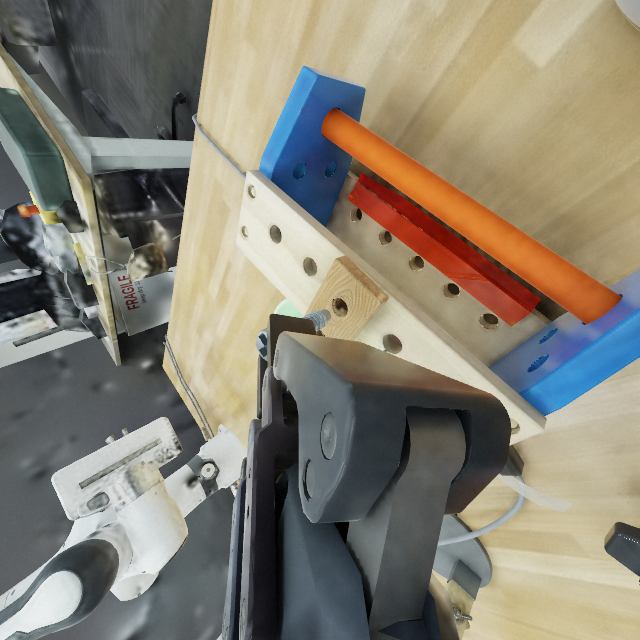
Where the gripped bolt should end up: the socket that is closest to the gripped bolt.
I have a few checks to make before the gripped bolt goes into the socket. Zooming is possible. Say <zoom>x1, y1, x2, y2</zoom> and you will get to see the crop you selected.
<zoom>280, 260, 380, 360</zoom>
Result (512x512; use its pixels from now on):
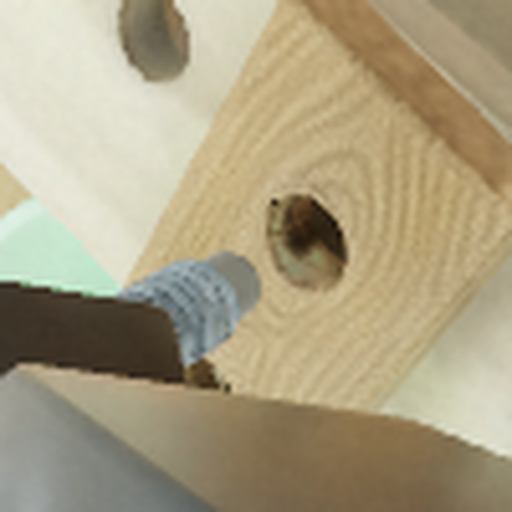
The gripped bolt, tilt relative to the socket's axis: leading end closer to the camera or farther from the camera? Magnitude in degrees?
11° farther
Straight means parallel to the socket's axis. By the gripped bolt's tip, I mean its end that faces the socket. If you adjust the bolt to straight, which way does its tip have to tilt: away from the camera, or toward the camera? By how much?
Toward the camera, 11 degrees
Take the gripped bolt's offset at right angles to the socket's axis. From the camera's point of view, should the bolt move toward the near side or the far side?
Toward the far side.
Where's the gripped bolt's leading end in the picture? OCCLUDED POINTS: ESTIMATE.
(233, 282)
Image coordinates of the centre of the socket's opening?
(303, 243)
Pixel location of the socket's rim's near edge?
(336, 225)
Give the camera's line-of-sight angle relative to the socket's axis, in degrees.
45
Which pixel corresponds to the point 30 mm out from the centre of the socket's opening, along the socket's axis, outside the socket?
(143, 331)
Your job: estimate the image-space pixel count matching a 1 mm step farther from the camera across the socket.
5.5
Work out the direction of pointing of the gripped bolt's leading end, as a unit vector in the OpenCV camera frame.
[0.53, -0.32, 0.78]
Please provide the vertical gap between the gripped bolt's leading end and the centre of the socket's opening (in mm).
15.5
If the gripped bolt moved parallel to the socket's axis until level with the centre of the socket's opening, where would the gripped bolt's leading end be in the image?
(312, 239)
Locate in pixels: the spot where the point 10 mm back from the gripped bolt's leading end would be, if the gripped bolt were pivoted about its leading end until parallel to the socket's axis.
(178, 313)
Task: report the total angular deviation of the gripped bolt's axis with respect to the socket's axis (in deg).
11
